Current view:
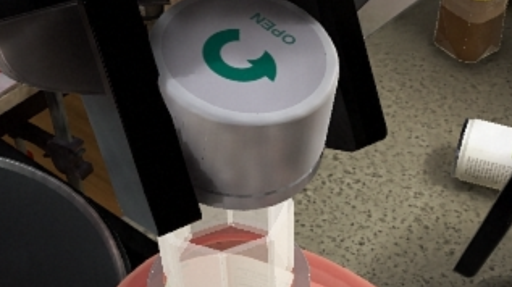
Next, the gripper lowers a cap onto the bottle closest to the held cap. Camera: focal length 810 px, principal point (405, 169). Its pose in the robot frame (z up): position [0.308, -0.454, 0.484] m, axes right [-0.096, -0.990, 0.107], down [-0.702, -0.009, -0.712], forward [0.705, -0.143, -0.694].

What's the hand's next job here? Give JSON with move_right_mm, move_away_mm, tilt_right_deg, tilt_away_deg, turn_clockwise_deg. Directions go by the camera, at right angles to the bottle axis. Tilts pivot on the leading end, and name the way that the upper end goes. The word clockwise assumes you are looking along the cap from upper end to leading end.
{"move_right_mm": -3.2, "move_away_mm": -2.9, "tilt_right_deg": -5, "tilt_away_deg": 10, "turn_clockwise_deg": 0}
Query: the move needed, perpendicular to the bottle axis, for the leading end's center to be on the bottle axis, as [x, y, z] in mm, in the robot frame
[-3.2, 2.9, 0.0]
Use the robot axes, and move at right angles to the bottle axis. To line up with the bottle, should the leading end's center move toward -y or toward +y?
+y
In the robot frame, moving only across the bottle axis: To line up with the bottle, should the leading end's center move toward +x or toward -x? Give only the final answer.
-x
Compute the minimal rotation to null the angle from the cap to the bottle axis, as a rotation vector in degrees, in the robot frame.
[-6, 9, 0]
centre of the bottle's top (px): (222, 203)
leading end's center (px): (236, 139)
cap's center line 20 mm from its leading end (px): (244, 63)
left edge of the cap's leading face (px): (144, 138)
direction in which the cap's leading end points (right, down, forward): [-0.23, 0.58, 0.78]
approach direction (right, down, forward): [-0.11, 0.71, 0.69]
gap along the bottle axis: 13.8 mm
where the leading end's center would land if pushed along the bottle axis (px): (239, 191)
